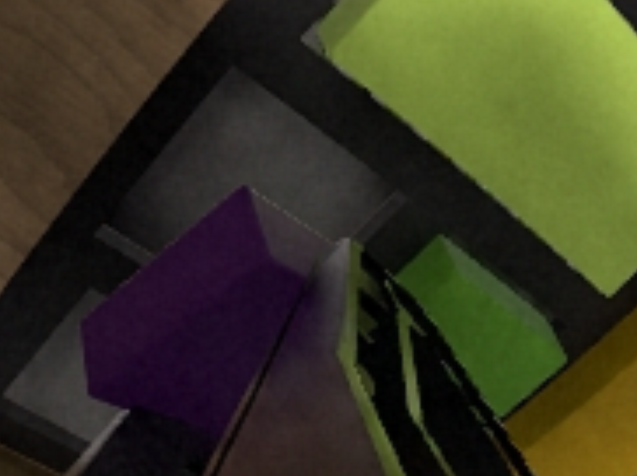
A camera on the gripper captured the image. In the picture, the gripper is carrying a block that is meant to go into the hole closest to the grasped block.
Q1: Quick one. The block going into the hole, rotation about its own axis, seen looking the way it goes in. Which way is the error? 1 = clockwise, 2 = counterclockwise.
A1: 1
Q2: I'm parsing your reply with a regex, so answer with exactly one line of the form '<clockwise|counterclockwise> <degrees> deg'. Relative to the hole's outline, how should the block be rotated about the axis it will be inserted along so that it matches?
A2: counterclockwise 6.6 deg
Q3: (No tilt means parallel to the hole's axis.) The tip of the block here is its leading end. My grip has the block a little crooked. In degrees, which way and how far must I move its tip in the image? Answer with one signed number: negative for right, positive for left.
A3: -8.8°
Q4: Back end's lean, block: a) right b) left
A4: a
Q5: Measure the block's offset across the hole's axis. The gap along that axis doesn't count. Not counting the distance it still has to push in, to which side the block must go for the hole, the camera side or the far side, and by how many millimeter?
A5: To the camera side, 4.1 mm.
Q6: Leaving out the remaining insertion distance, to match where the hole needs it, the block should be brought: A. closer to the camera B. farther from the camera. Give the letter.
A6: A
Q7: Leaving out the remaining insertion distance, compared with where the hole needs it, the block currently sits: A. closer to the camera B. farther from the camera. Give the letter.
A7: B
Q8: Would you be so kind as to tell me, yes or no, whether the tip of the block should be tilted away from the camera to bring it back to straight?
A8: Yes
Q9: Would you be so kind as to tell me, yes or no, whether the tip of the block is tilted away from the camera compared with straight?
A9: No
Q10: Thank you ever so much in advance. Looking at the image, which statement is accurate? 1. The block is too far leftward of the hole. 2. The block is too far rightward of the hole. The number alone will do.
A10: 1
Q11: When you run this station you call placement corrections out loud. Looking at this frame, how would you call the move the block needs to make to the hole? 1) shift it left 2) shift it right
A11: 2
